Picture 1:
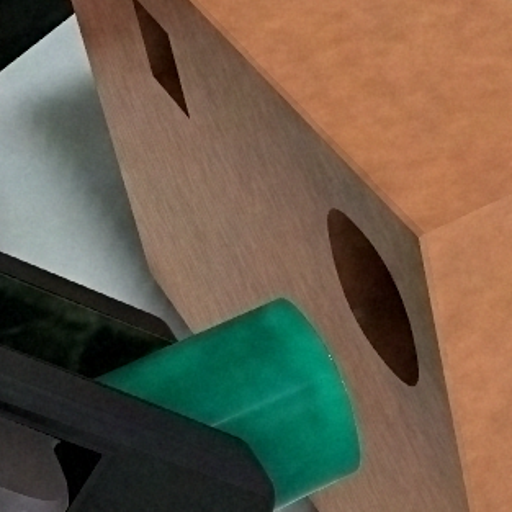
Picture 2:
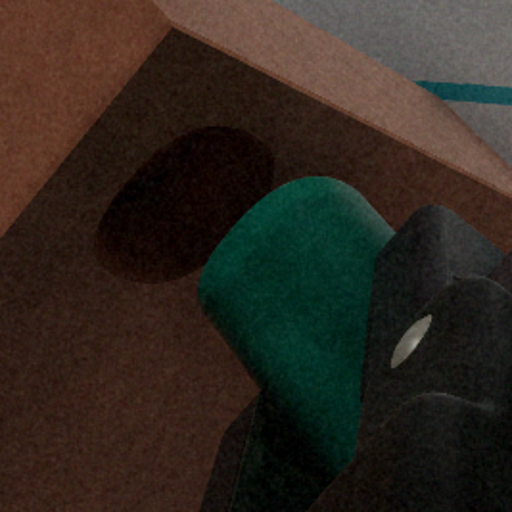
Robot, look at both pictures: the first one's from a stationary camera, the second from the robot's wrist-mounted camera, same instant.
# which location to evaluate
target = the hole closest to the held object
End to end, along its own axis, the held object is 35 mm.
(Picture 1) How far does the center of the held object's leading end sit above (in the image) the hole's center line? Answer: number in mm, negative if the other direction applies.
-5.8

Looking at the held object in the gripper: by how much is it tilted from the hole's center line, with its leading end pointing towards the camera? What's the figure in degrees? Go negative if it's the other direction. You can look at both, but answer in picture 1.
-1
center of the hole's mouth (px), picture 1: [371, 296]
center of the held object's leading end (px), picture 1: [320, 382]
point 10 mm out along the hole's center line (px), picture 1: [287, 336]
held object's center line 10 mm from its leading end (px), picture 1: [233, 422]
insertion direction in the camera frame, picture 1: [0.89, -0.37, 0.28]
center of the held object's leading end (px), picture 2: [282, 251]
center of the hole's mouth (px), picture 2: [187, 206]
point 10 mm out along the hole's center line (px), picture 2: [240, 274]
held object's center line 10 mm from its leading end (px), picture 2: [339, 321]
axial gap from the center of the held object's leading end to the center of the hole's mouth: 8.7 mm
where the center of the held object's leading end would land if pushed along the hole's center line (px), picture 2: [236, 195]
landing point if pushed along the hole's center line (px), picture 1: [392, 348]
